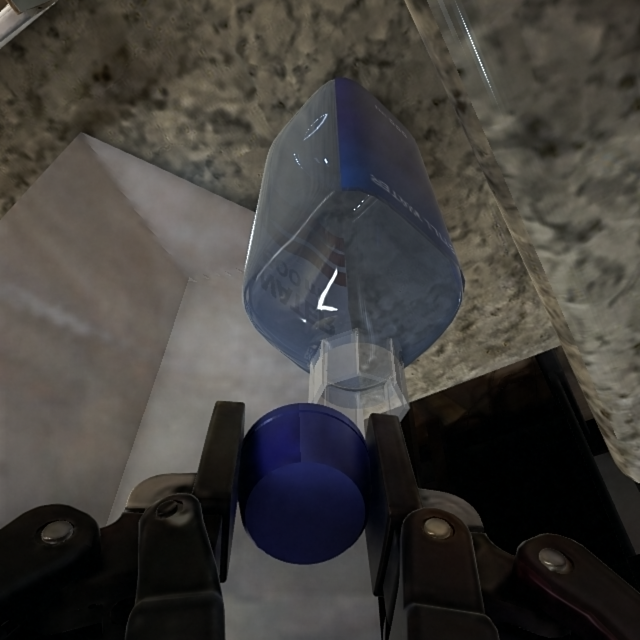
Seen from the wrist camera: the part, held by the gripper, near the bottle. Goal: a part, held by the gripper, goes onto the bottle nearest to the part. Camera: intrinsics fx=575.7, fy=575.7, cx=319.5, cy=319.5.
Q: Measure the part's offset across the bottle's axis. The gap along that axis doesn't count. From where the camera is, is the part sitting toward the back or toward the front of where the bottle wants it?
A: back
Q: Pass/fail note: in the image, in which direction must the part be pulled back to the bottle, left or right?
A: Right
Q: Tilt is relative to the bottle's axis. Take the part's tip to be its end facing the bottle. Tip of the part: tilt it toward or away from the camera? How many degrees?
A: Toward, 20.6°
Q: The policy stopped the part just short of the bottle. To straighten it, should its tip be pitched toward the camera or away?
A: Its tip should be pitched toward the camera.
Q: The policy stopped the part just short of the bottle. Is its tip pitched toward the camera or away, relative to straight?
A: Its tip is pitched away from the camera.
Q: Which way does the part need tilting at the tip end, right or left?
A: Right
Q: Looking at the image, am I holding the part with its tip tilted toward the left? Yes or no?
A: Yes
